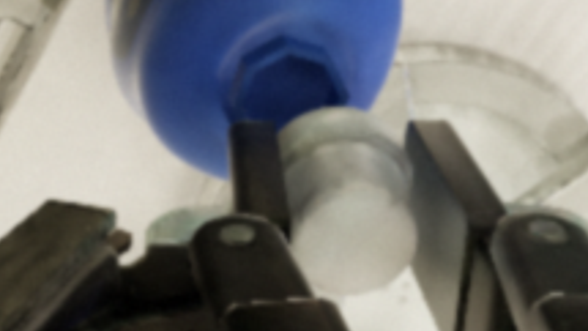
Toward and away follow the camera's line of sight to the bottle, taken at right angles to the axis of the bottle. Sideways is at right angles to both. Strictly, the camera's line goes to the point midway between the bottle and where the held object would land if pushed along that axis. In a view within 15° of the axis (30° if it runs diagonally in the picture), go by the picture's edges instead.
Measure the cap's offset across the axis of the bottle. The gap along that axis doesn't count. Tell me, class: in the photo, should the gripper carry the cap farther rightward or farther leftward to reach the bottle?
It should carry it farther leftward.
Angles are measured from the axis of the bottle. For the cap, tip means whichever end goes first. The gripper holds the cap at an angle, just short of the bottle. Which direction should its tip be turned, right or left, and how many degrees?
Left, 6 degrees
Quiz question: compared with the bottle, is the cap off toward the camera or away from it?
Away from it
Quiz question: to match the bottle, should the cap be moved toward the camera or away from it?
Toward it
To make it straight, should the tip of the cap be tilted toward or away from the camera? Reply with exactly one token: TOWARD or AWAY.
AWAY
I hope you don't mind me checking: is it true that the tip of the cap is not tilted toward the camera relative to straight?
No
